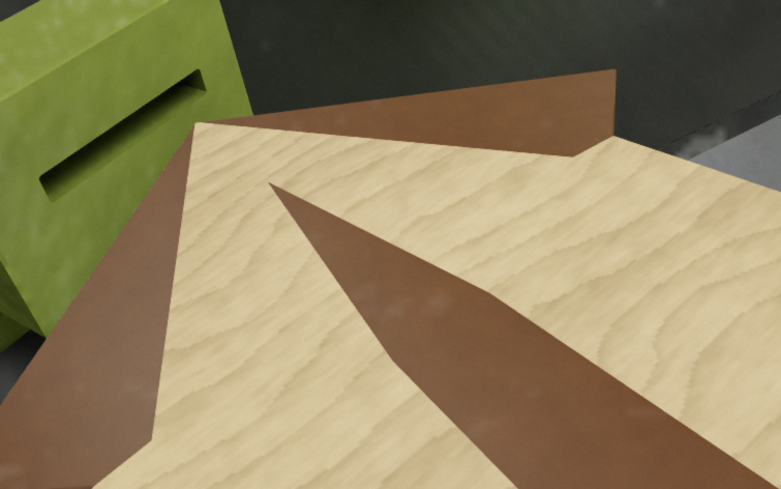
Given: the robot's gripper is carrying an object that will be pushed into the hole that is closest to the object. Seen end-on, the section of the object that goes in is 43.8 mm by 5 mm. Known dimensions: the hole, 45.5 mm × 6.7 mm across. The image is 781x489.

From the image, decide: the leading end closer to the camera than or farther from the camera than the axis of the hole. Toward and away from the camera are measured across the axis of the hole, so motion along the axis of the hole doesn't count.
closer

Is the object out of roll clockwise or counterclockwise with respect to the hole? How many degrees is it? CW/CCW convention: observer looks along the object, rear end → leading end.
counterclockwise, 1°

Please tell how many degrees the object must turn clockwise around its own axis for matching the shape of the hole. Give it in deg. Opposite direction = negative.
+1

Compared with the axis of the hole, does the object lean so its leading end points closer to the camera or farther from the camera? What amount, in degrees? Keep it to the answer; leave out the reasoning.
farther, 8°

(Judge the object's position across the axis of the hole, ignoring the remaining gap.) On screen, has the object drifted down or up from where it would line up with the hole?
Up

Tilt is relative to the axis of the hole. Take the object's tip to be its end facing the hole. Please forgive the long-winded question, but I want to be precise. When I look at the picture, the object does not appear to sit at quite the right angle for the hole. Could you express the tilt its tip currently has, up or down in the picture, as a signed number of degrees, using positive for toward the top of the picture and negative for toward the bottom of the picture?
+14°

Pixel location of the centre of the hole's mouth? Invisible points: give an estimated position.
x=129, y=132

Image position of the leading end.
x=199, y=133

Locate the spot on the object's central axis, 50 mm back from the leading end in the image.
x=358, y=266

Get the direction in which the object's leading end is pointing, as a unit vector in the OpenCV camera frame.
[-0.63, -0.49, 0.60]

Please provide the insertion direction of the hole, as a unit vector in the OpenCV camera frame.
[-0.81, -0.29, 0.52]

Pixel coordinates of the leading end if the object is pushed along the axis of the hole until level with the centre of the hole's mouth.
x=104, y=102

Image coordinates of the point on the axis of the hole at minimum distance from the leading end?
x=222, y=163
